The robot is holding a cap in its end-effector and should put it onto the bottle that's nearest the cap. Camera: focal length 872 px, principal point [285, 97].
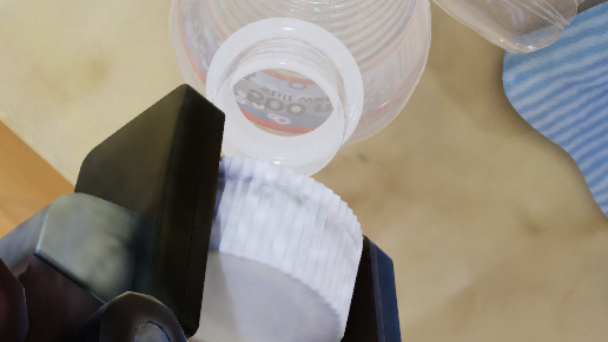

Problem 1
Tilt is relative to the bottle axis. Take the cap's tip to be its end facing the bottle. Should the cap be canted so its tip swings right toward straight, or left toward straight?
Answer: Left
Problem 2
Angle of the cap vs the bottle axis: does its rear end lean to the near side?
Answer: no
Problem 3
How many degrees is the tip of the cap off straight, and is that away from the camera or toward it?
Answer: 25.9°, toward the camera
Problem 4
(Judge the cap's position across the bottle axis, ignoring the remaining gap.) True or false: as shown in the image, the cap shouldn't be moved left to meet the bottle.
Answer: False
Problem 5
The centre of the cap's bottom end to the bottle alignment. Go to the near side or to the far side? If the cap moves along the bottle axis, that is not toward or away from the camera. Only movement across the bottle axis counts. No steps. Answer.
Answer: far side
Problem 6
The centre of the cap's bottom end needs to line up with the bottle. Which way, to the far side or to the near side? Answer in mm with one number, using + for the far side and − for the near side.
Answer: 3.4
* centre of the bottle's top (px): [277, 123]
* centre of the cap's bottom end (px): [259, 220]
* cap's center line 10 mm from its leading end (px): [242, 281]
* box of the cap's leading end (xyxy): [157, 153, 363, 277]
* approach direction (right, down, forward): [0.10, -0.39, 0.91]
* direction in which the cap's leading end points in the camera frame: [0.21, -0.73, 0.65]
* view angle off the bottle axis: 25.6°
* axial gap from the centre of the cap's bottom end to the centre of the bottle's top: 39.8 mm
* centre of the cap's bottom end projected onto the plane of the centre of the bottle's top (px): [285, 108]
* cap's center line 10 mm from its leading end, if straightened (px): [249, 260]
